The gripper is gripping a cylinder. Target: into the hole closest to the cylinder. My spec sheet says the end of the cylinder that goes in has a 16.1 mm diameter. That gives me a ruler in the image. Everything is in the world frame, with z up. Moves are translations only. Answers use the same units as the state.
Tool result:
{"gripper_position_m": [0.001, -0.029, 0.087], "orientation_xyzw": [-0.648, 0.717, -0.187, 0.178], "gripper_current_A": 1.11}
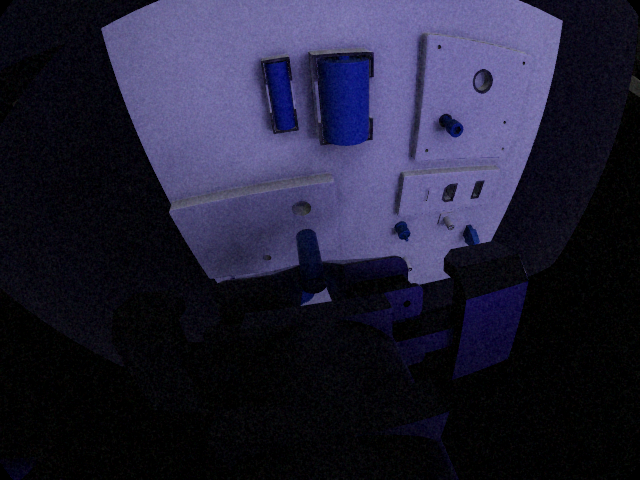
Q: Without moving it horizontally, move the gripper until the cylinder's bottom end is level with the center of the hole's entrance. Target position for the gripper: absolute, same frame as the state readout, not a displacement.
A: [0.001, -0.029, 0.051]
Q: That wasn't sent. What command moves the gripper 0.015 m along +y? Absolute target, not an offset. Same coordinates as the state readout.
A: [0.001, -0.014, 0.087]
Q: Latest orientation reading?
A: [-0.648, 0.717, -0.187, 0.178]
